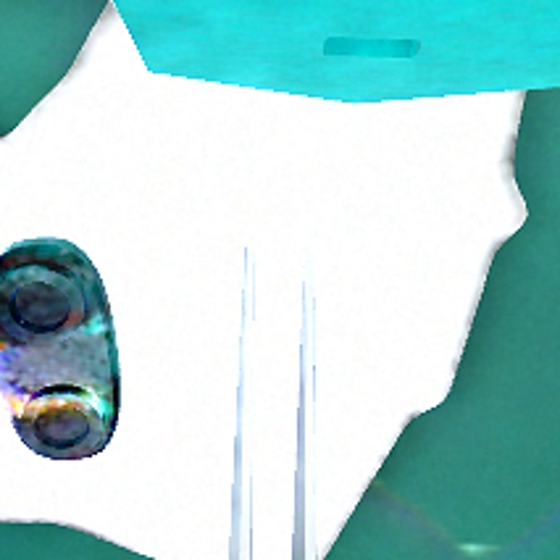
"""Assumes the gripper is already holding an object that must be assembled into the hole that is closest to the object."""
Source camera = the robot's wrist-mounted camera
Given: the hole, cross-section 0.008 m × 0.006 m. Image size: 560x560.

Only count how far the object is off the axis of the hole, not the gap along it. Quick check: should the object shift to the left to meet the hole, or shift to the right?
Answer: It should shift to the right.
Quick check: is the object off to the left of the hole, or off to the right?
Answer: It's off to the left.
